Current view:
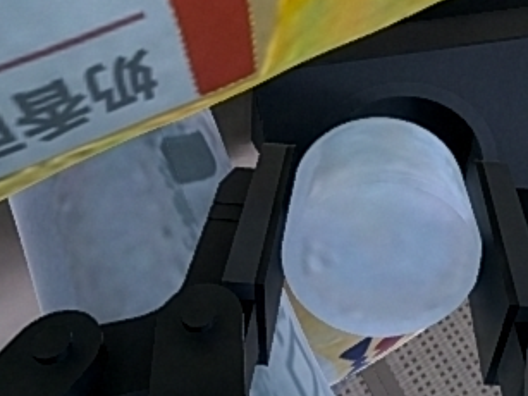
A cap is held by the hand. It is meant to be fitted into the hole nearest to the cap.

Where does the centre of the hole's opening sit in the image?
[401, 171]

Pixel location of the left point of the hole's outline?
[320, 178]

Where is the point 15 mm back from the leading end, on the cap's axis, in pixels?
[380, 231]

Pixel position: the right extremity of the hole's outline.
[484, 163]

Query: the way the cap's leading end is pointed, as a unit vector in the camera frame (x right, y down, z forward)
[0.01, -0.40, 0.92]

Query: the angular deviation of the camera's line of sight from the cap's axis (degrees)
32.5

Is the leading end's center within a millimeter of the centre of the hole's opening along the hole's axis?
No

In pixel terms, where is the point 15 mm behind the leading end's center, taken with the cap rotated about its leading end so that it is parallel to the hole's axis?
[380, 231]

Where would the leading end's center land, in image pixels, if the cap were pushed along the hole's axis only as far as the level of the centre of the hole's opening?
[376, 170]

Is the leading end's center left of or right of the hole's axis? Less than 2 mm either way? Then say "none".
Left

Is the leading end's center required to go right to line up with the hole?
Yes

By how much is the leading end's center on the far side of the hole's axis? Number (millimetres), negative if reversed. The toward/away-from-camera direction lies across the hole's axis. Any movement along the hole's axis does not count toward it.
-0.7

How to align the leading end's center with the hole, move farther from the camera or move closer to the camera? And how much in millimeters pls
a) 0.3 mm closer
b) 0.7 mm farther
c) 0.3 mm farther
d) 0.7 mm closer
b

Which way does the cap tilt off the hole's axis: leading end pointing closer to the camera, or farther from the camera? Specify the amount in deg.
0.2° closer
